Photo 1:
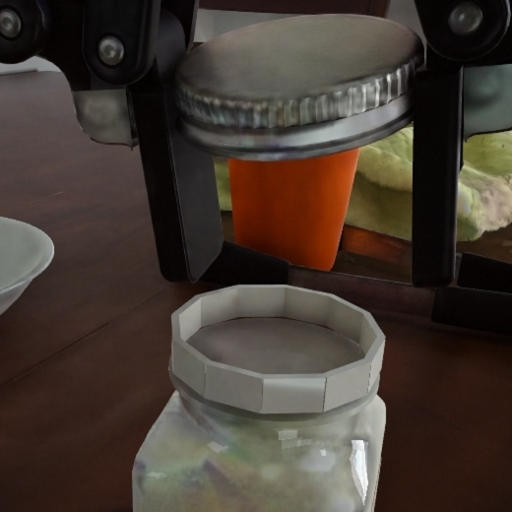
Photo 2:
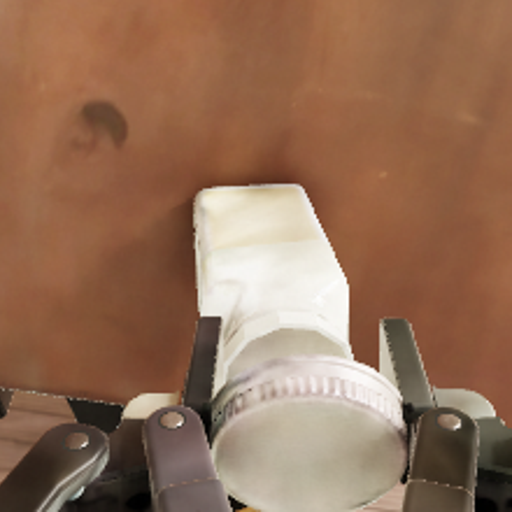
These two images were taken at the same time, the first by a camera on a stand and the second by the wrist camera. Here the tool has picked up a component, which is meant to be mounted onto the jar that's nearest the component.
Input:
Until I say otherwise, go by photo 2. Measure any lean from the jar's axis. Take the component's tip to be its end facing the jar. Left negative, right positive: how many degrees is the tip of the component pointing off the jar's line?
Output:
8.7°
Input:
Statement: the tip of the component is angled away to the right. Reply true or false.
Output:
true
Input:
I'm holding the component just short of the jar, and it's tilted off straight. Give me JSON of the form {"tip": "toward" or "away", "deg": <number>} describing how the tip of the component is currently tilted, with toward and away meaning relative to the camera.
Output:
{"tip": "toward", "deg": 13.6}
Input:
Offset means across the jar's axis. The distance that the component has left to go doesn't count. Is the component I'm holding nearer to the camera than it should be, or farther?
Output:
It's nearer than it should be.
